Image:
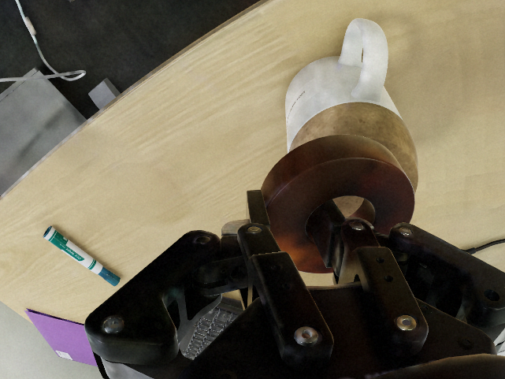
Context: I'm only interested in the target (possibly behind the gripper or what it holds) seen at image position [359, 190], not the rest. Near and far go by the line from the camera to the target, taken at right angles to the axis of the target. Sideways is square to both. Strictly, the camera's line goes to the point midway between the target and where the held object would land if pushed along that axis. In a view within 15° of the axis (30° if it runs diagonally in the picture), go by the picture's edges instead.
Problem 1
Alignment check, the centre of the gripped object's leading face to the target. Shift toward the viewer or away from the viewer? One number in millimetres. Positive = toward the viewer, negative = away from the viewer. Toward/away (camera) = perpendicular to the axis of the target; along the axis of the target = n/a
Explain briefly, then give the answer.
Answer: Leading end at [332, 198], target at [359, 190]
Gap along the axis ≈ 28.1 mm
Pushed straight on, it lands at [327, 164]
Its miss has a component of 31.5 px toward the viewer
Scale that way ≈ 1.33 px/mm
Offset = 31.5 / 1.33 = 23.7 mm
Final answer: -23.7
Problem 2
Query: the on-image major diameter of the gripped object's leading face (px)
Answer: 148
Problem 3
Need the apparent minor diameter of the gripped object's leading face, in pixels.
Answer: 109
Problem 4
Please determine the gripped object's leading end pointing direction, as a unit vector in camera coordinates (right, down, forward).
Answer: [-0.01, -0.63, 0.78]
